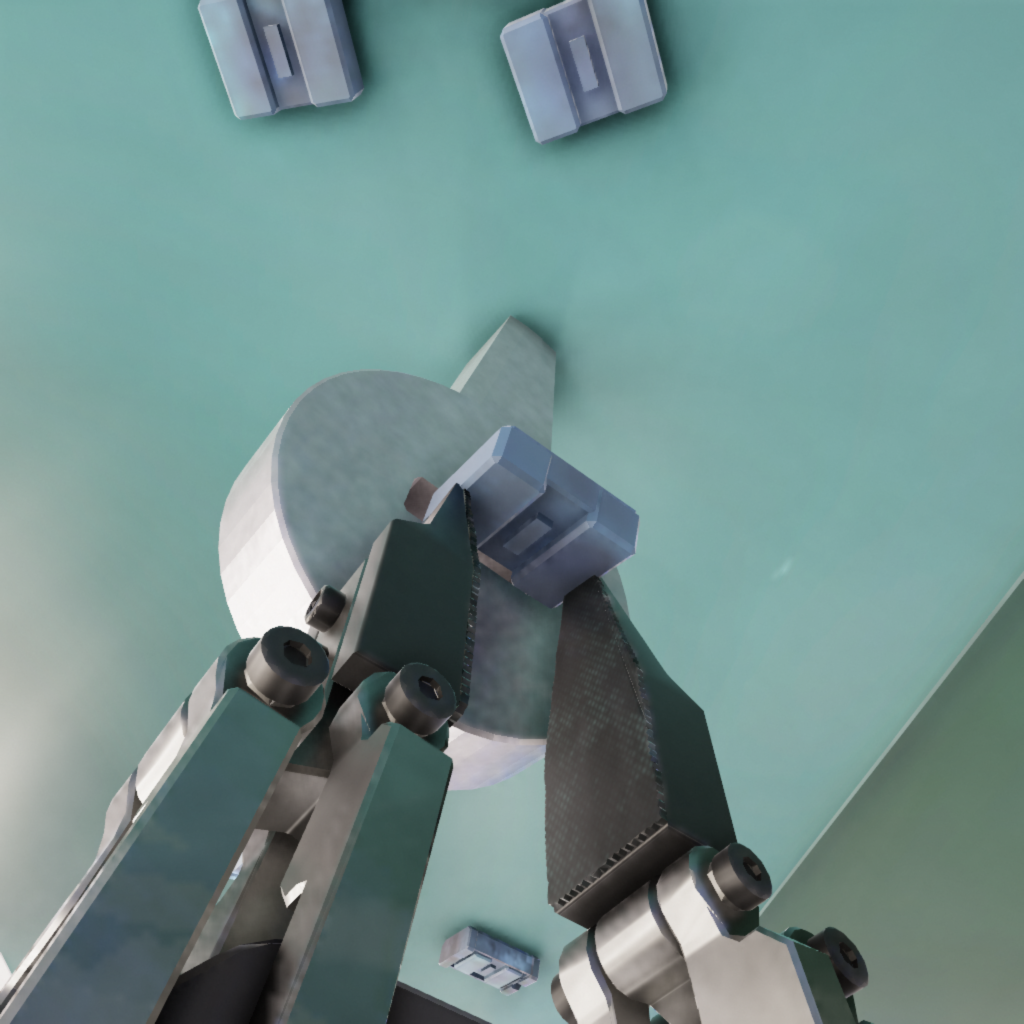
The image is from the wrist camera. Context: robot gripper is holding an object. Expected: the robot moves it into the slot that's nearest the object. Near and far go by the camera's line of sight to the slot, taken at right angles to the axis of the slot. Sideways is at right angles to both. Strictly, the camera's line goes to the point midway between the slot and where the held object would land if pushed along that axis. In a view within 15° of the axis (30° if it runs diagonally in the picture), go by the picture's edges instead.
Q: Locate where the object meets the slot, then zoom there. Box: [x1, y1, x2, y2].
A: [300, 400, 630, 730]
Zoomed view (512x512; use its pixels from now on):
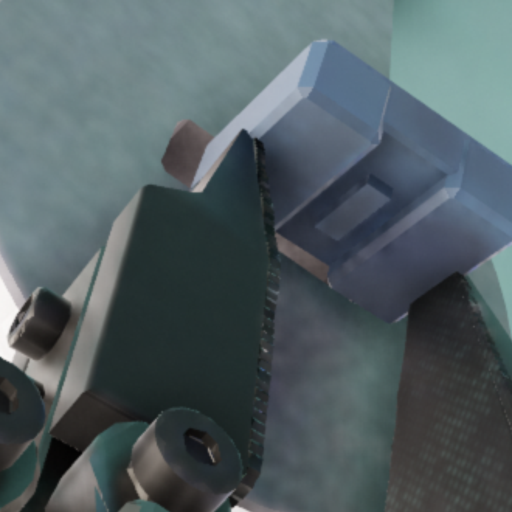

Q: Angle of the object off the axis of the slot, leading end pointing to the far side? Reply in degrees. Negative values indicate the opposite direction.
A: 8

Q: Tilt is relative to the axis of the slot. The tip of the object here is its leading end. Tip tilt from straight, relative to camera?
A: 8° away from the camera.

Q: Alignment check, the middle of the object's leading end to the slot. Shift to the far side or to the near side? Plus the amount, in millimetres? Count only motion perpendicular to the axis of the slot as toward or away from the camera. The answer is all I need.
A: Far side, 3.4 mm

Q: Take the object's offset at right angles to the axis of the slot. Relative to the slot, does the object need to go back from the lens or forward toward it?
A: Back from the lens, 3.4 mm.

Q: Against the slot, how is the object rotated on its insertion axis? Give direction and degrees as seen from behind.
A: Anticlockwise 2°

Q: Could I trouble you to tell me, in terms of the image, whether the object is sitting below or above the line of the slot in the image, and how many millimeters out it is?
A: Below, 4.4 mm
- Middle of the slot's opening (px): (271, 211)
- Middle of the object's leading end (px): (298, 236)
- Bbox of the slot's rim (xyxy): [158, 113, 373, 308]
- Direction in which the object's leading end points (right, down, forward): [-0.57, 0.48, 0.67]
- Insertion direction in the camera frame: [-0.62, 0.55, 0.56]
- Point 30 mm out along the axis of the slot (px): (437, 61)
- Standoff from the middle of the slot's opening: 3.0 mm
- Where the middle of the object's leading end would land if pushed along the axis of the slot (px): (283, 249)
